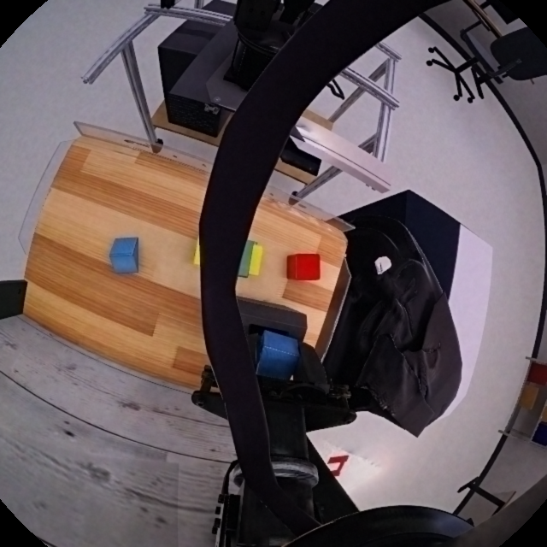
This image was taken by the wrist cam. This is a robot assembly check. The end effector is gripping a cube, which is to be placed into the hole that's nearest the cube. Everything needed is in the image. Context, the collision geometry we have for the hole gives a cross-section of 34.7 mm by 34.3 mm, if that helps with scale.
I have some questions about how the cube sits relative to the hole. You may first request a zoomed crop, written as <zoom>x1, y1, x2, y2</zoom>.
<zoom>210, 280, 340, 410</zoom>
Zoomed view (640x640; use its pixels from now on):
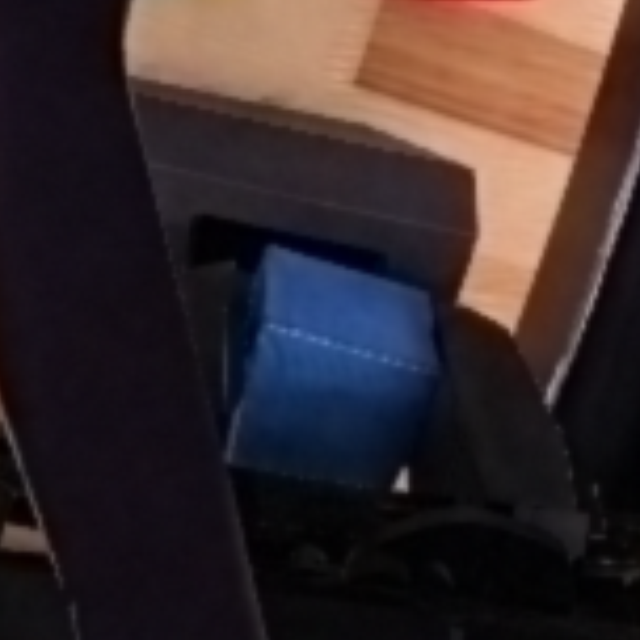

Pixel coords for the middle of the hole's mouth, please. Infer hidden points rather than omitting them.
(272, 311)

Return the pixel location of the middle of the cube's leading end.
(321, 336)

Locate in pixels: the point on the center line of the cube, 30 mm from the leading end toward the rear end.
(325, 425)

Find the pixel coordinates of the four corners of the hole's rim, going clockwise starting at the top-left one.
(193, 210), (389, 254), (346, 403), (165, 362)

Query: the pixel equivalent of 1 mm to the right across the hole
5.6

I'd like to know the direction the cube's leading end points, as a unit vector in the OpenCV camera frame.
[-0.01, -0.16, 0.99]

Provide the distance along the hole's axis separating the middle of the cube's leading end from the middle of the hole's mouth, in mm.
8.0 mm

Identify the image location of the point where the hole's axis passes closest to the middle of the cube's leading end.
(267, 337)

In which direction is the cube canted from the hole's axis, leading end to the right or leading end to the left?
Left

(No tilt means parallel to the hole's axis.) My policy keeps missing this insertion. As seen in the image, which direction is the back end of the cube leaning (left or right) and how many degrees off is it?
Right, 4 degrees

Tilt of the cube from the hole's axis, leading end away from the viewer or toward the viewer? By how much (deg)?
Away, 9°

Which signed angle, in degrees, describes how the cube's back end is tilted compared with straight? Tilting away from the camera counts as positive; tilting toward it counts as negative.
-9°

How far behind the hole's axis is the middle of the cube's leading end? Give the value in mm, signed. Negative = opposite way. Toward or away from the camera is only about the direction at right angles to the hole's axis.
-2.1

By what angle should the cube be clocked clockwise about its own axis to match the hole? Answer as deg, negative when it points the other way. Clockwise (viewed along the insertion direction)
-8

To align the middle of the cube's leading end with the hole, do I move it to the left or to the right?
Left

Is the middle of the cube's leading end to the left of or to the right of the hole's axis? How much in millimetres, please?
Right, 9.1 mm

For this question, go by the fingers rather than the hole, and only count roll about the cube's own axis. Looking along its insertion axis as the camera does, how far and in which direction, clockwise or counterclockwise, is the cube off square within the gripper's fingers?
It's 9° clockwise off square in the fingers.

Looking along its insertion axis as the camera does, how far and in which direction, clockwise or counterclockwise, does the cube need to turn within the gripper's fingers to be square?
It needs to turn 9° counterclockwise in the fingers.
